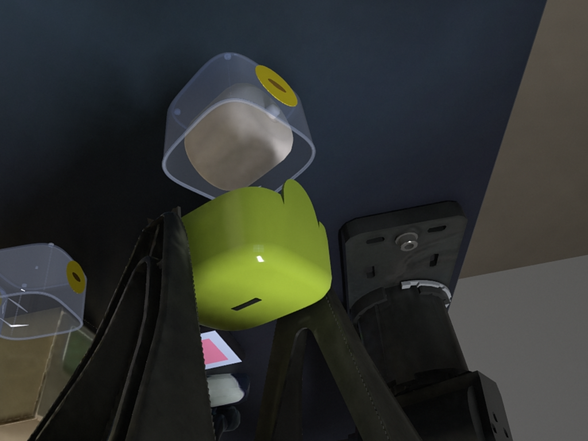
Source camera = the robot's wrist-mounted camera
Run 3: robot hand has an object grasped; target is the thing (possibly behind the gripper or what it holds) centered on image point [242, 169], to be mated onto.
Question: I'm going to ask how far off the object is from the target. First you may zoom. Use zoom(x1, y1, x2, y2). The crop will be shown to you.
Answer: zoom(120, 20, 460, 360)
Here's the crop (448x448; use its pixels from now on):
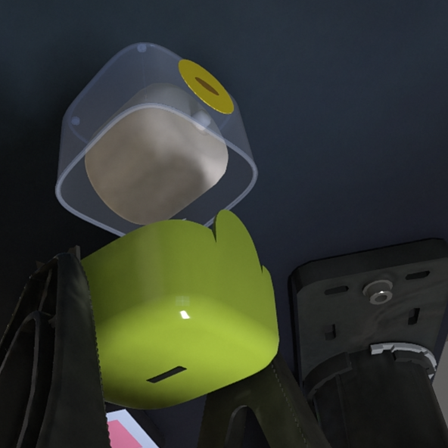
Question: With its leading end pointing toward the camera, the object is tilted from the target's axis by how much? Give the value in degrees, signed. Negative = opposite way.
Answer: 4
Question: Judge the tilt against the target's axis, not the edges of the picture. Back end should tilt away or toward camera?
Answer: toward
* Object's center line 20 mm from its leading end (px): x=162, y=329
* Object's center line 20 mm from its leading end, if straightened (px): x=162, y=326
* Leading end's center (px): x=155, y=255
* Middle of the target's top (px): x=161, y=197
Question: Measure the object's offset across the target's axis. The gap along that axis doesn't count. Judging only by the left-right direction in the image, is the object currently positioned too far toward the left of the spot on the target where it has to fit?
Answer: Yes
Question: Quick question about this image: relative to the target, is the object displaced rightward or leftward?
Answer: It's displaced leftward.
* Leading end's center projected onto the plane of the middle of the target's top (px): x=149, y=180
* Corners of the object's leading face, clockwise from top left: x=75, y=286, x=221, y=204, x=243, y=221, x=100, y=298
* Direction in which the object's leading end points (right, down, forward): [-0.14, -0.83, 0.54]
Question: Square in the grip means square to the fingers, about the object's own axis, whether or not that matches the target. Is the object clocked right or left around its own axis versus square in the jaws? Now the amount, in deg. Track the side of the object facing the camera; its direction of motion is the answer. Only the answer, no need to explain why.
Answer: 10 deg right
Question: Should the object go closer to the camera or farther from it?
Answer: Farther
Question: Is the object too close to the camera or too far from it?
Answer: Too close
